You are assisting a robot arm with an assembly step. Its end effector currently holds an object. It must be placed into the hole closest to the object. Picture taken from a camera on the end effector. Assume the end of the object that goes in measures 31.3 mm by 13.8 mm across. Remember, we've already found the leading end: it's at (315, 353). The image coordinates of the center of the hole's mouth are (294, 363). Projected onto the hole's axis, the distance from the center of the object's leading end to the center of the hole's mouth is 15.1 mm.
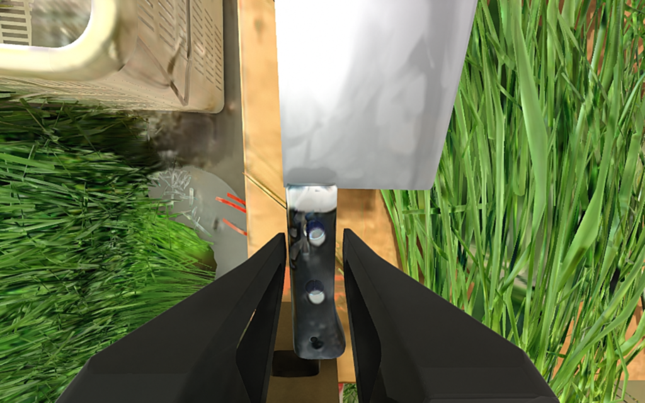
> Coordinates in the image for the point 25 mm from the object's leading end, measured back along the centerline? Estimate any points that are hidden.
(319, 320)

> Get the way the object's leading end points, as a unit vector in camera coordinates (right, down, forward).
[-0.10, 0.94, 0.33]

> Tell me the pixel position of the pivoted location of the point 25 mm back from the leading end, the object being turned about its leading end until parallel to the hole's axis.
(317, 329)

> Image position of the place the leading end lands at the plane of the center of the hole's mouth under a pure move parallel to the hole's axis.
(315, 365)

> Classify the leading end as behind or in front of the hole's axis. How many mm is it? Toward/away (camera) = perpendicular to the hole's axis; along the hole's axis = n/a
2 mm in front

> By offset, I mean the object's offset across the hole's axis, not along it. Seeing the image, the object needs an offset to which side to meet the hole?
The left

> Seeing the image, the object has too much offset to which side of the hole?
The right

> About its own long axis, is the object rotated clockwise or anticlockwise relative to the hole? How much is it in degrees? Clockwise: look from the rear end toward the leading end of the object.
1 degree clockwise

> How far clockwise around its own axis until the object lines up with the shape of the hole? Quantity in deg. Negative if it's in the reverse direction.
-1

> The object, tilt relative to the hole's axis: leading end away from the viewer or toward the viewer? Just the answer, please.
toward

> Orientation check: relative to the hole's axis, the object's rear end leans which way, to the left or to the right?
right

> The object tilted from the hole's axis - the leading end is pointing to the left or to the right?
left
